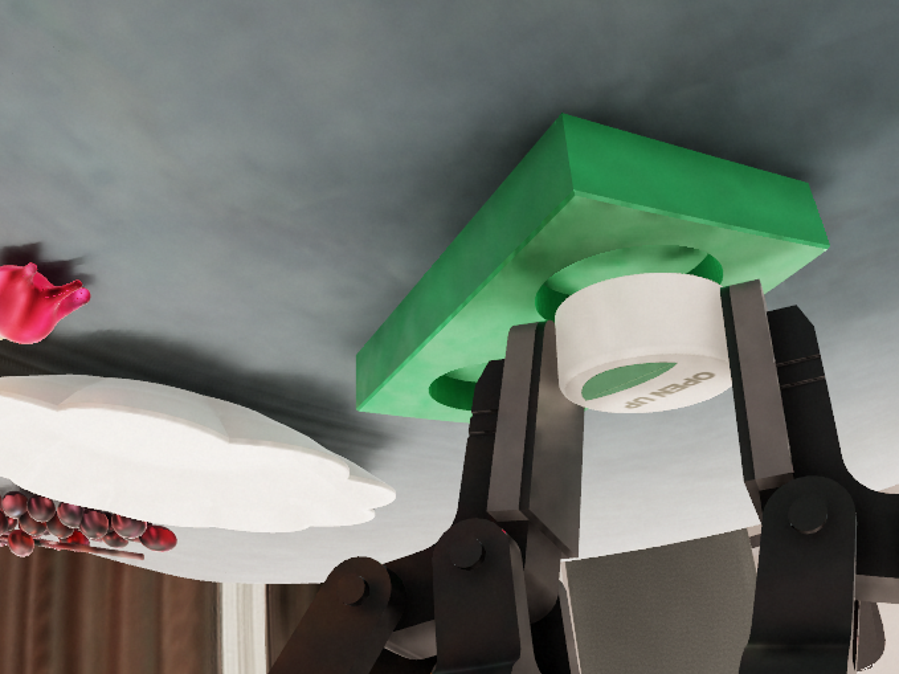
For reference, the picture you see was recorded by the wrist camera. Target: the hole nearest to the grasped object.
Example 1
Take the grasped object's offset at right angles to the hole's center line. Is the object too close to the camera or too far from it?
Too close
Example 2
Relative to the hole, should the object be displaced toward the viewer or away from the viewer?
Away from the viewer
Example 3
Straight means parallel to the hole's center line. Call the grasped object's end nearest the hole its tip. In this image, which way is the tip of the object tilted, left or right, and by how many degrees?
Right, 5 degrees
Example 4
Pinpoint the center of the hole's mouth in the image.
(630,293)
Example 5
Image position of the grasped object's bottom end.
(644,313)
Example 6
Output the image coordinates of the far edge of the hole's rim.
(637,329)
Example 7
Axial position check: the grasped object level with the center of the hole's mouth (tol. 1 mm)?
No
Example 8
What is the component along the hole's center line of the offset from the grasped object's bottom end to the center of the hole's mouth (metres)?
0.009 m
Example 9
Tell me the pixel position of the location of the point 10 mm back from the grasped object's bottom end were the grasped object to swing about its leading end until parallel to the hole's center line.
(654,365)
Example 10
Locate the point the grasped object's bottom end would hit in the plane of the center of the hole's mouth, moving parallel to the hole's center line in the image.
(635,270)
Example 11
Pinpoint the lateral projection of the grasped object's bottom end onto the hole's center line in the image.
(637,334)
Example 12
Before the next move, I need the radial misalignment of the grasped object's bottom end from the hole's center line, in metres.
0.009 m
